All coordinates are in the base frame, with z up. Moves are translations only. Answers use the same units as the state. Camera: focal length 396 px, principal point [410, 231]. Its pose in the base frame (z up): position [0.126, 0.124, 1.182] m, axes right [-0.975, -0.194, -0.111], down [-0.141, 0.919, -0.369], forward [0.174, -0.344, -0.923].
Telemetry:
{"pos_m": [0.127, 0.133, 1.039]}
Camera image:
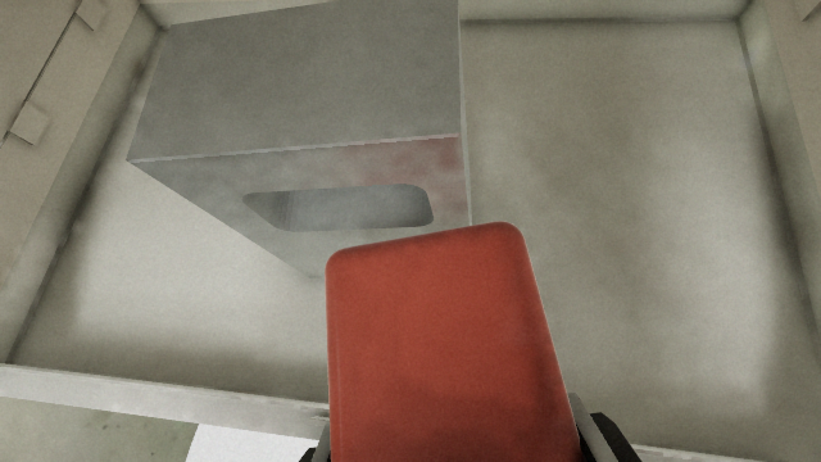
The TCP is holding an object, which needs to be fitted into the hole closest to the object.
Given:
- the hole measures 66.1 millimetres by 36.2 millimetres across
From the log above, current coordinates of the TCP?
[0.127, 0.133, 1.039]

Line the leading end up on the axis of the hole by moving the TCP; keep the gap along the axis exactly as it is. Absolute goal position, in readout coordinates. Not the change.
[0.157, 0.138, 1.040]
